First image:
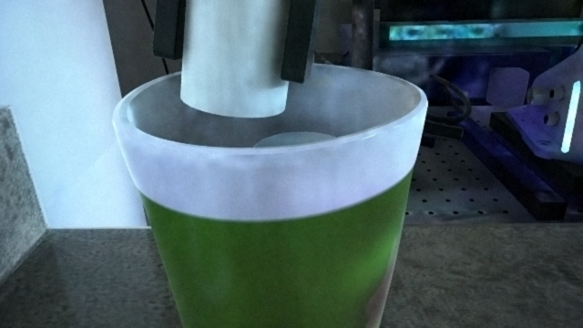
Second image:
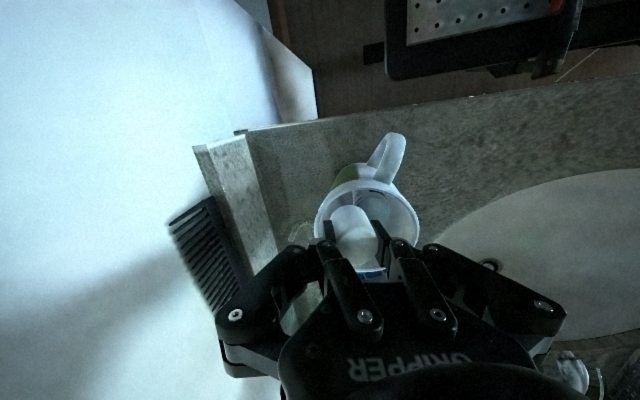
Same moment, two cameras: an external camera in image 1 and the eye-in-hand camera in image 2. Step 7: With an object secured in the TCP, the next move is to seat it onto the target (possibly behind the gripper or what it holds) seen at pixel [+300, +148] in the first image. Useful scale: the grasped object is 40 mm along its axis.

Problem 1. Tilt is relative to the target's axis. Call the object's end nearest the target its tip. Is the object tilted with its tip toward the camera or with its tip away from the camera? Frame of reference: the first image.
It's tilted 2° with its tip toward the camera.
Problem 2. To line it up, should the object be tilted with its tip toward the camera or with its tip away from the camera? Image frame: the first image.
Tilt it 2° with its tip away from the camera.
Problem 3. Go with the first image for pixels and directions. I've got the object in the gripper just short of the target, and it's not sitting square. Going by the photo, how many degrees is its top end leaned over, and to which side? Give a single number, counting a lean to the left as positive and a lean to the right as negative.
-10°
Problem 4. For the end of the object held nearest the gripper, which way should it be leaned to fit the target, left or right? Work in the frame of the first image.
left
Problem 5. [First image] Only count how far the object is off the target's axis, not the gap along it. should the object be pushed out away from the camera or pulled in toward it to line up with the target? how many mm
pulled in toward the camera, 3.4 mm
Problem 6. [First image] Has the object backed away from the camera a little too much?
Yes
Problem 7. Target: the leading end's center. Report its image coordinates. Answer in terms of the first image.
[233, 101]
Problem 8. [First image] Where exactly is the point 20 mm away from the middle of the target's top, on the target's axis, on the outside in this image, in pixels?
[299, 91]
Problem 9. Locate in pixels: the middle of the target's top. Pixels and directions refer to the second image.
[371, 213]
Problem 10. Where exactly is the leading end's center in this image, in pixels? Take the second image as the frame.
[347, 222]
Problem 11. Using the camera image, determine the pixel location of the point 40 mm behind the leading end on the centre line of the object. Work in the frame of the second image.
[356, 248]
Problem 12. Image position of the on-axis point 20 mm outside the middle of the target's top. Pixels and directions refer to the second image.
[373, 224]
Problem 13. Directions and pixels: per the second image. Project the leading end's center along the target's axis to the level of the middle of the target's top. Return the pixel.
[348, 213]
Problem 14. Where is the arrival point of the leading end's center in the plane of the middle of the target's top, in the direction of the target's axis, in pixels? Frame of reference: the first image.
[237, 147]
